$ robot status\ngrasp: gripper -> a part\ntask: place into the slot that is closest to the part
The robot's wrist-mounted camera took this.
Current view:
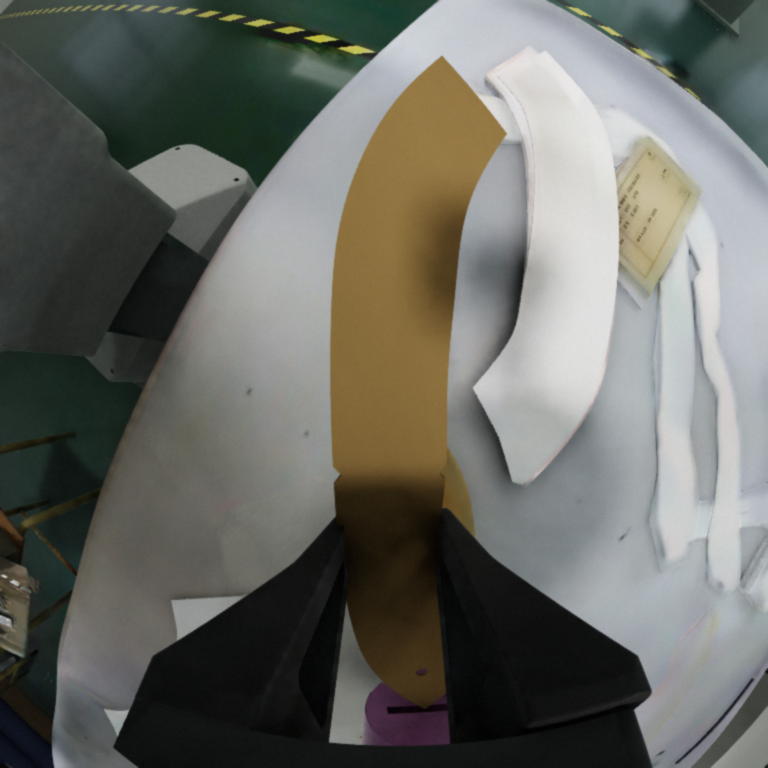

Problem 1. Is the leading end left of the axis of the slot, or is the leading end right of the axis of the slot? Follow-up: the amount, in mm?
0.1 mm left
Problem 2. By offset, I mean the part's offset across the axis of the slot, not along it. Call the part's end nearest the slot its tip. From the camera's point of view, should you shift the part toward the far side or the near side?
The far side
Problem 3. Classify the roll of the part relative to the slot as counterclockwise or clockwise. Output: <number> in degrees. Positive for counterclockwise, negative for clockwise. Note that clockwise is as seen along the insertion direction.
1
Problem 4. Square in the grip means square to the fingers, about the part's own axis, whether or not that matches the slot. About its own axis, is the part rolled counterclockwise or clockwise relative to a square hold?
counterclockwise
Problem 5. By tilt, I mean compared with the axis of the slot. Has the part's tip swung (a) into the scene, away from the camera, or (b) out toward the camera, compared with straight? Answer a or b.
a
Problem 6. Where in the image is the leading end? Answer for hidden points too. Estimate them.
(424, 708)
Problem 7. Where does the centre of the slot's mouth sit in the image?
(424, 708)
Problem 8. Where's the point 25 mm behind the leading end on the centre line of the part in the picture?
(428, 677)
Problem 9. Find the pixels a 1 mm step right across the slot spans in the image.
2.3
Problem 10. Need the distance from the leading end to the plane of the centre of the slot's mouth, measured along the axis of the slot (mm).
3.5
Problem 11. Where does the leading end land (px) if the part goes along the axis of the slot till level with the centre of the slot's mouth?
(423, 712)
